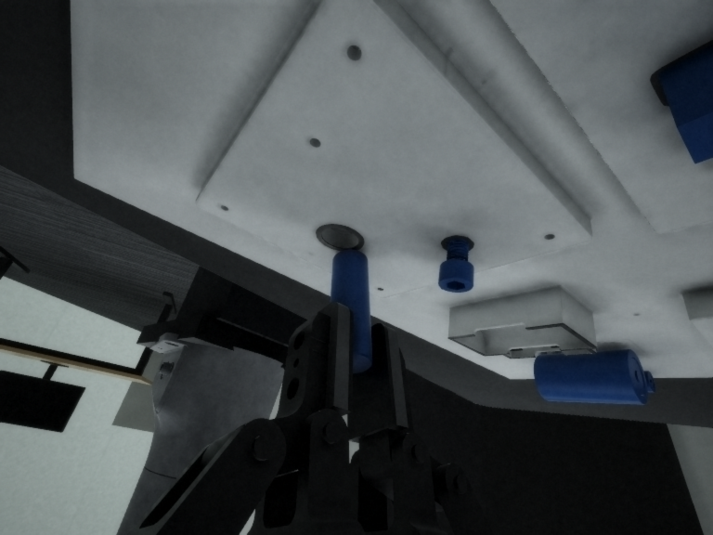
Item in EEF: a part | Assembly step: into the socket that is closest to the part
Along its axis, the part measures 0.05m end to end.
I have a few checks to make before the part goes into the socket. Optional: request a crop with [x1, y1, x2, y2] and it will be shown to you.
[270, 210, 390, 330]
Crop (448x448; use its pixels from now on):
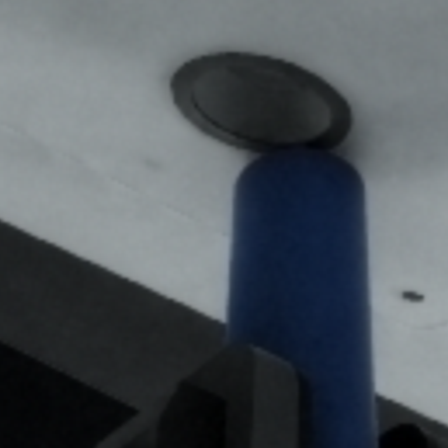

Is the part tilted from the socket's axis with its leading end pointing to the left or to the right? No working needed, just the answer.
left

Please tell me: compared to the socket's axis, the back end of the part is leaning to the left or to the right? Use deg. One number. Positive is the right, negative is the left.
9

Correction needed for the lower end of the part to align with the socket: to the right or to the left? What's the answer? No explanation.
left

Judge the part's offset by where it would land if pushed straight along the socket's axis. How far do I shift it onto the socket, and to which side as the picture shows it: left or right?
7 mm to the left

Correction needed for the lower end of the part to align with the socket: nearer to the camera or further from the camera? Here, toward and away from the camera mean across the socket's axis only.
nearer

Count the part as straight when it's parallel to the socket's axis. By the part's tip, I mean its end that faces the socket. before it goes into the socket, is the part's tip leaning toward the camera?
no

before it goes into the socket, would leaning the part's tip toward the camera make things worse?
no
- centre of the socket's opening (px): (261, 107)
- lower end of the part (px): (299, 191)
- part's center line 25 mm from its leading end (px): (301, 358)
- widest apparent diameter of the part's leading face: 132 px
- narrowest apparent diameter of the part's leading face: 91 px
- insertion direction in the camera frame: [0.18, -0.87, 0.45]
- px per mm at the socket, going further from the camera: 4.4
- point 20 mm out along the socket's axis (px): (223, 260)
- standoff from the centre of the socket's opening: 5 mm
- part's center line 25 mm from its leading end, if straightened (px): (257, 384)
